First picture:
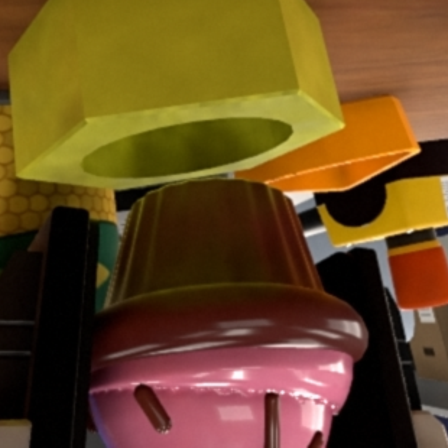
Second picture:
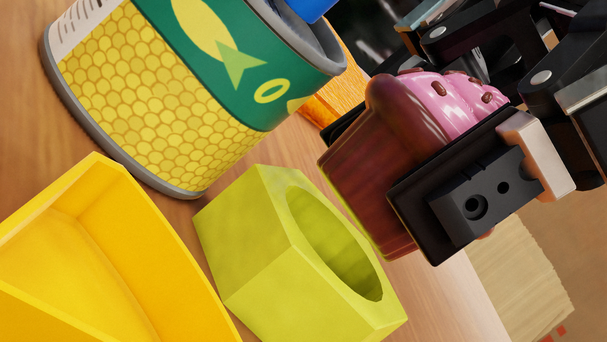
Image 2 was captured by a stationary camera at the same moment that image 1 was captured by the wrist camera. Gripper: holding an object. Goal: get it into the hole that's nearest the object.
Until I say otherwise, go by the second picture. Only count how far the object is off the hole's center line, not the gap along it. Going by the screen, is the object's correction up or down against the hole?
The correction is down on the screen.

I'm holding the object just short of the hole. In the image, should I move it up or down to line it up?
down

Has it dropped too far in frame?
No

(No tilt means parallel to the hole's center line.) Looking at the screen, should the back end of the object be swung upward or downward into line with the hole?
upward

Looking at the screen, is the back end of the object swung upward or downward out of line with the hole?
downward

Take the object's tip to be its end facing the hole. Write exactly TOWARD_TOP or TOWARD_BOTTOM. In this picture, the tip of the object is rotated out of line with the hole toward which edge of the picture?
TOWARD_TOP

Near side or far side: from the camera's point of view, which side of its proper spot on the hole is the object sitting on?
Near side

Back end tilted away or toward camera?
away
